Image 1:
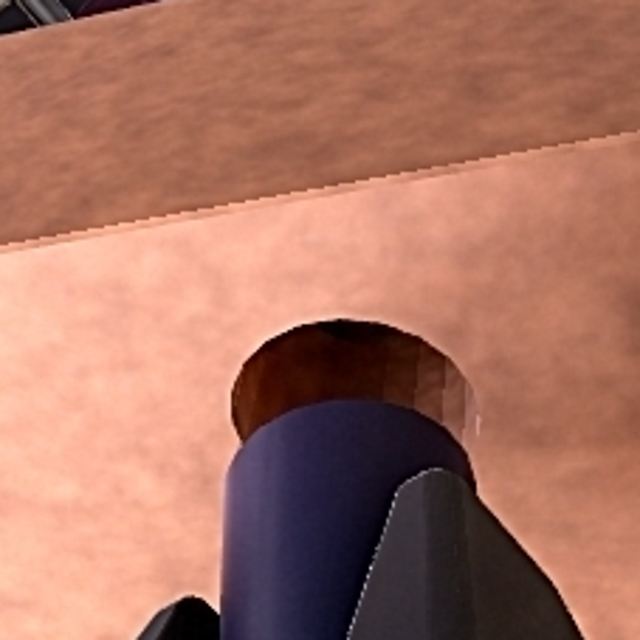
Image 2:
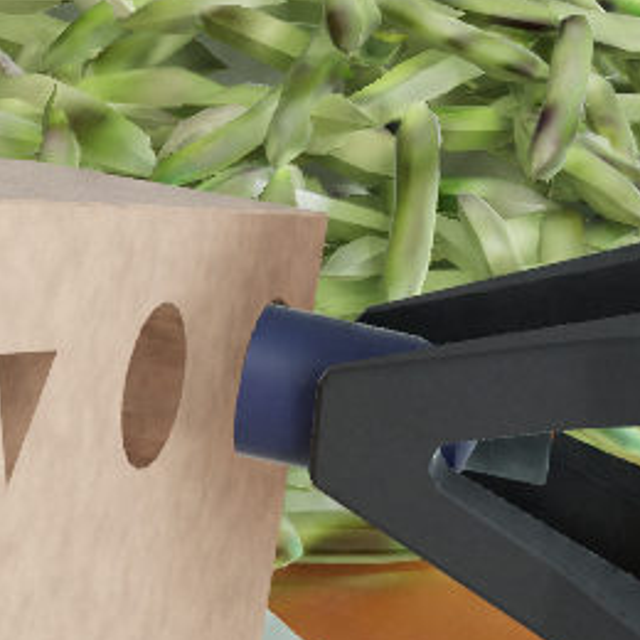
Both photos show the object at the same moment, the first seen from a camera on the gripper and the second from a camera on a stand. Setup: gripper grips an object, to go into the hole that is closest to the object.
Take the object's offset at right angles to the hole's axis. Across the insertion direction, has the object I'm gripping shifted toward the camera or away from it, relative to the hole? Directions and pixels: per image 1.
It has shifted toward the camera.
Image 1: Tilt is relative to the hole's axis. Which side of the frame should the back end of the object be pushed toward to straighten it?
Left
